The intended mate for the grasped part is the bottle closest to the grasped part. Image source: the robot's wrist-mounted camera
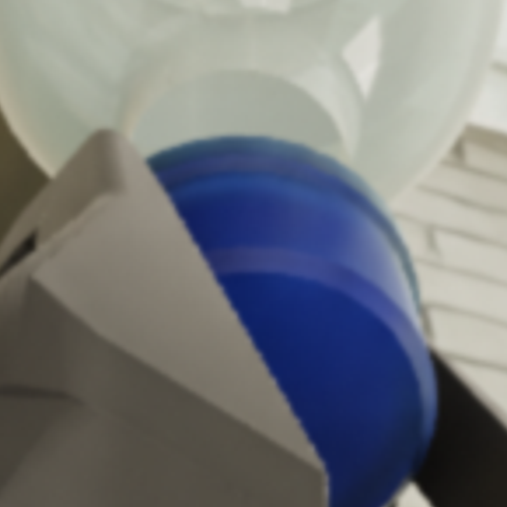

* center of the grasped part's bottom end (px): x=235, y=297
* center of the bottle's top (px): x=236, y=174
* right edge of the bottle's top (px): x=351, y=175
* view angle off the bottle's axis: 26.4 degrees
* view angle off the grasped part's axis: 32.7 degrees
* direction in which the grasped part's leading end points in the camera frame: [-0.05, -0.33, 0.94]
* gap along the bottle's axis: 26 mm
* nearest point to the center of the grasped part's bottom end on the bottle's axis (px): x=236, y=295
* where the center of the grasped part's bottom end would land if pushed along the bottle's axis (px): x=236, y=176

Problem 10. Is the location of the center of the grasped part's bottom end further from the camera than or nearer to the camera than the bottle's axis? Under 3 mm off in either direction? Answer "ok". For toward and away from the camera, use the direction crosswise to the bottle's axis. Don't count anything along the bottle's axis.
ok

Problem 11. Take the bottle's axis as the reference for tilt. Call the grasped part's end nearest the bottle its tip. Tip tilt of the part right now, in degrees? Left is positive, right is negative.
+3.2°

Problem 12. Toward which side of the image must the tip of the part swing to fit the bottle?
Right
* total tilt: 3.6 degrees
